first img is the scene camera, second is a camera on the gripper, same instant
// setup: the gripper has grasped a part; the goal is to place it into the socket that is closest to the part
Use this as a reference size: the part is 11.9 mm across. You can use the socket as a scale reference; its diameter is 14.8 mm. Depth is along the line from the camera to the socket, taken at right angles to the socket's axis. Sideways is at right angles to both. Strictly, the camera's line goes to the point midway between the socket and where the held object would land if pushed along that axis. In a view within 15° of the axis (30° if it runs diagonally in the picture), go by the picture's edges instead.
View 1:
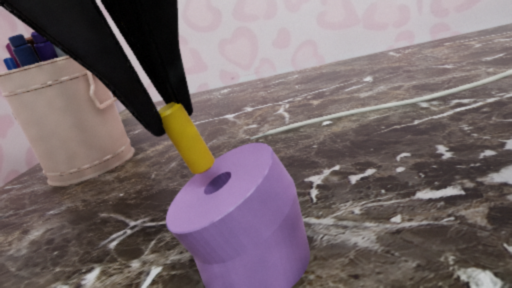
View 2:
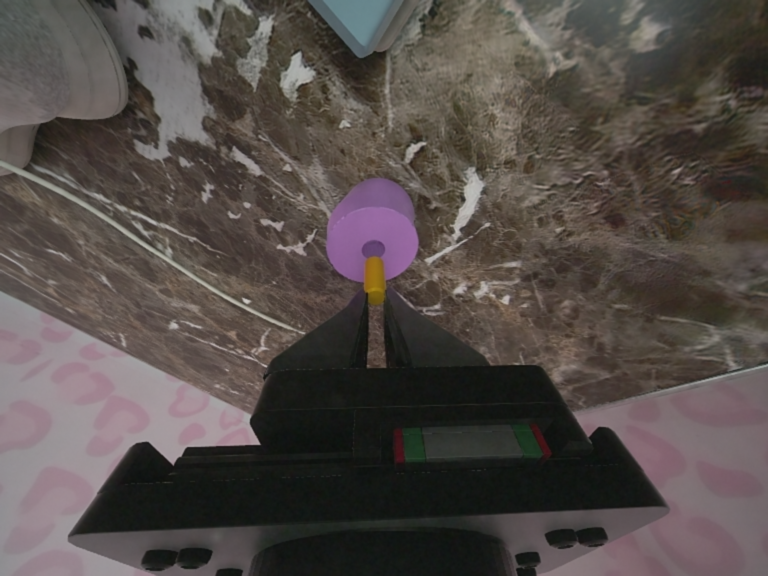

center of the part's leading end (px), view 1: (204, 167)
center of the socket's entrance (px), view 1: (217, 182)
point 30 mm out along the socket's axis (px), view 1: (176, 130)
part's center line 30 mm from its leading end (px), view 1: (169, 111)
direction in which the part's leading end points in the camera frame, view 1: [0.42, 0.80, 0.42]
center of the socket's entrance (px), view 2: (373, 250)
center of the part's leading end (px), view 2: (374, 263)
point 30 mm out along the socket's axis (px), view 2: (379, 283)
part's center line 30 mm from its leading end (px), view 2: (375, 295)
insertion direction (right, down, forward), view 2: [-0.13, -0.70, 0.70]
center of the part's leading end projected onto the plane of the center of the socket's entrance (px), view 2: (372, 255)
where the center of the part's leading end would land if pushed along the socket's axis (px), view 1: (214, 180)
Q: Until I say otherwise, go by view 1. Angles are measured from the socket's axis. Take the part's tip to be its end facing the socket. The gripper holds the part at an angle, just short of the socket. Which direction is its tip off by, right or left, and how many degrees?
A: Left, 6 degrees
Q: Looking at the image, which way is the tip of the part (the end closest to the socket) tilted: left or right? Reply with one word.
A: left
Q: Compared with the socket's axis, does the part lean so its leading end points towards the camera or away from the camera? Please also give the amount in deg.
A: away, 5 degrees
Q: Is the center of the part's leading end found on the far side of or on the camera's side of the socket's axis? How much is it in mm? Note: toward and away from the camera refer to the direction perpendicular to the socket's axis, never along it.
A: far side, 4.2 mm
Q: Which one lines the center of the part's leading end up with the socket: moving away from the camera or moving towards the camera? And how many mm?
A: towards, 4.2 mm
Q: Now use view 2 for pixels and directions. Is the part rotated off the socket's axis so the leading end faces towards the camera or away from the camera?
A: away
